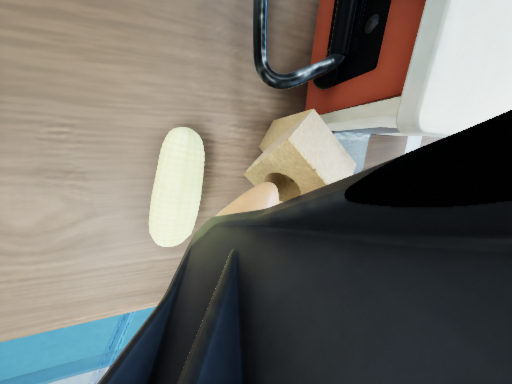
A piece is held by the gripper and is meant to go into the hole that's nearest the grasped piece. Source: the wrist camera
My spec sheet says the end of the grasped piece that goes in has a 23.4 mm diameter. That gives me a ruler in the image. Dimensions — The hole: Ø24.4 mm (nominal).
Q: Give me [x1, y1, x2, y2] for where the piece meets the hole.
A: [220, 110, 350, 240]
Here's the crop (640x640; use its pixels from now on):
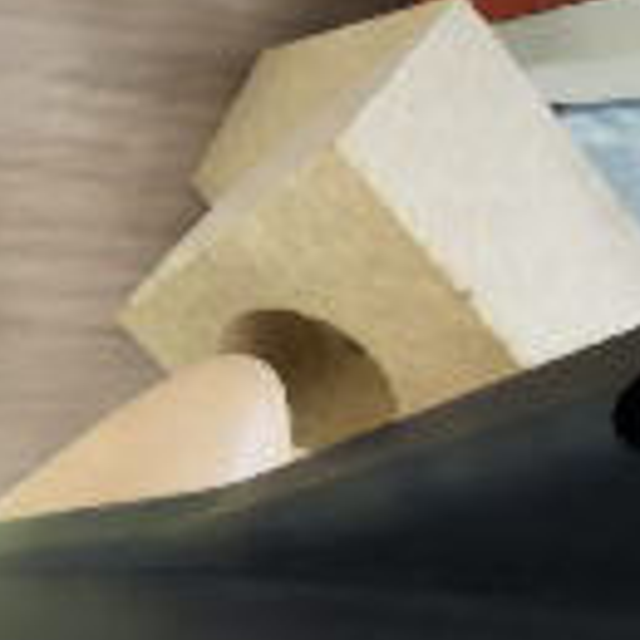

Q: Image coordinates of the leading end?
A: (257, 366)

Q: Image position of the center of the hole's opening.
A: (303, 387)

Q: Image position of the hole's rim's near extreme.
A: (344, 331)

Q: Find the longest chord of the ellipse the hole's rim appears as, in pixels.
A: 199

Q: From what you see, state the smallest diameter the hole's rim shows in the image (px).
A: 124

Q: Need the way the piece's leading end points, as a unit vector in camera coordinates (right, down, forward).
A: [0.49, -0.77, 0.41]

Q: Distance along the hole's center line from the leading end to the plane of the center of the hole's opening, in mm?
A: 11 mm

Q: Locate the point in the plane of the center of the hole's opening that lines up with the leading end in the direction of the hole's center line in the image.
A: (303, 303)

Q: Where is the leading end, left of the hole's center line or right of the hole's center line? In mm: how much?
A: 6 mm left

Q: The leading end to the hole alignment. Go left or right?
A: right

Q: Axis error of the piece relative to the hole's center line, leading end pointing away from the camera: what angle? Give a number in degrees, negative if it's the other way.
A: -9

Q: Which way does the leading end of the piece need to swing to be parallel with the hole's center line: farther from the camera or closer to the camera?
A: farther

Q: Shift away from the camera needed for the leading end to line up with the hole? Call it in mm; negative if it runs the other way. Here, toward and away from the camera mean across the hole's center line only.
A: 12

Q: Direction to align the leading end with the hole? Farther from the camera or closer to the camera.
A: farther
